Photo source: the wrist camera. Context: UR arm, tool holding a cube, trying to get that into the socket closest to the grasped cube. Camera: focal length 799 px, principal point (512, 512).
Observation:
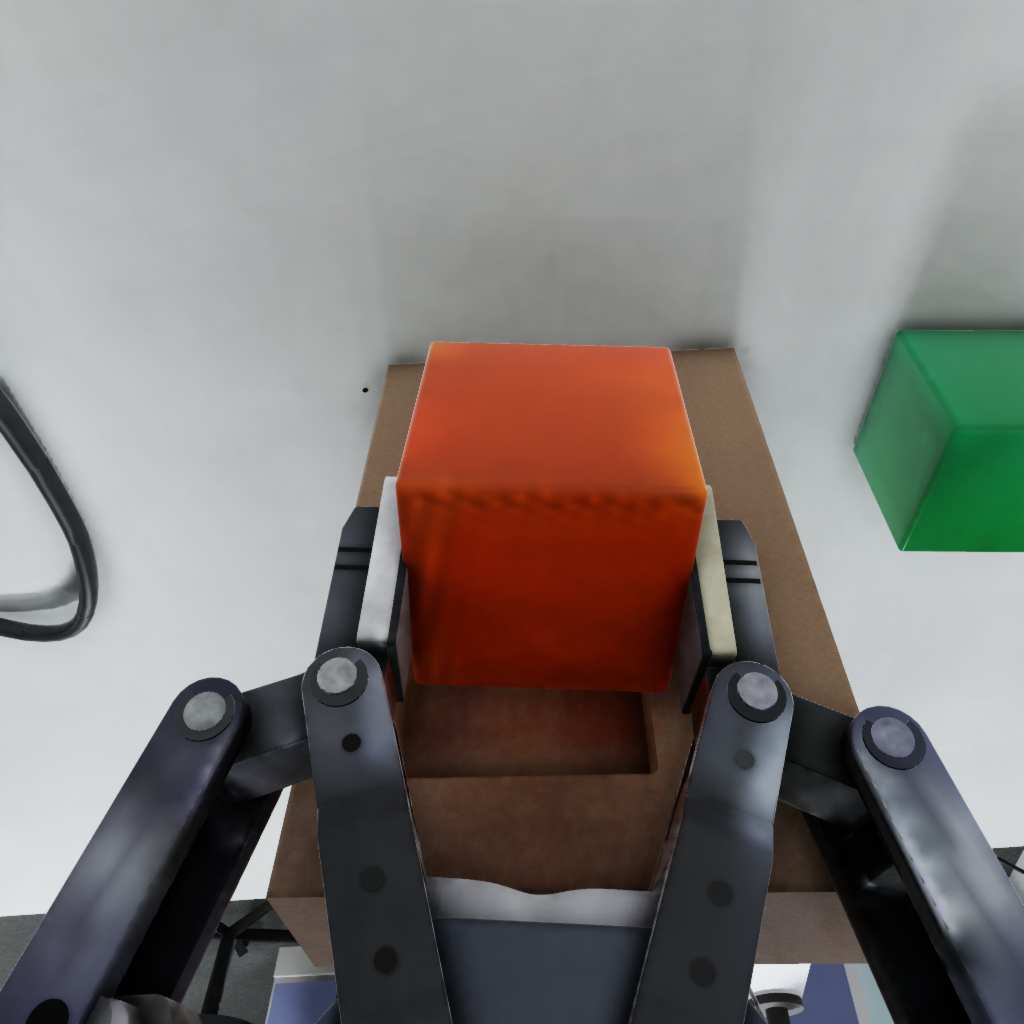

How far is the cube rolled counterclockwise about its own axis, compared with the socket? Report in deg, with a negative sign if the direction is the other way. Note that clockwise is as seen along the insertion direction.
-1
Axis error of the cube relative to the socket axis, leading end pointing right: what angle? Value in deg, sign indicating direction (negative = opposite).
-5
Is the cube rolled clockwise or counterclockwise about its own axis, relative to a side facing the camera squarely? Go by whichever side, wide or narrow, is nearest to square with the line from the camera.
counterclockwise
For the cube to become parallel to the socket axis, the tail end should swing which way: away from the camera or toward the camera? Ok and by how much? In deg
5° toward
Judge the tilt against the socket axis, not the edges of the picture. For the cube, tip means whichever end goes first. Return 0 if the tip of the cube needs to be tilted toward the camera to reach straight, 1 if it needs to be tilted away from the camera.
1
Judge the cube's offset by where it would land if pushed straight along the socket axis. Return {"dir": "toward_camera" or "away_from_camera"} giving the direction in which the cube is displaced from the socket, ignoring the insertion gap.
{"dir": "away_from_camera"}
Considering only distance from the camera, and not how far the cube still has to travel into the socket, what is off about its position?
It is too far from the camera
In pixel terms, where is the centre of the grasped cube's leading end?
(541, 600)
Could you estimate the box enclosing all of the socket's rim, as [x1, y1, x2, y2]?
[382, 564, 659, 778]
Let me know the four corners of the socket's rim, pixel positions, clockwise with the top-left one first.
(412, 572), (632, 564), (659, 773), (382, 778)
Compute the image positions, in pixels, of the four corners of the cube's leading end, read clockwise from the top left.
(440, 524), (643, 530), (668, 695), (414, 687)
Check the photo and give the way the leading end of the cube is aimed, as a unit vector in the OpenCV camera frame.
[-0.01, 0.78, 0.62]
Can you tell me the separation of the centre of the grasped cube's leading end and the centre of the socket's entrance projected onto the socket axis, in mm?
7
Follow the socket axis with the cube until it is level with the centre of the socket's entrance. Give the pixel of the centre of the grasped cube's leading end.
(542, 619)
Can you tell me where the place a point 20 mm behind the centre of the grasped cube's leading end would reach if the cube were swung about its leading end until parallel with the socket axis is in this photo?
(537, 535)
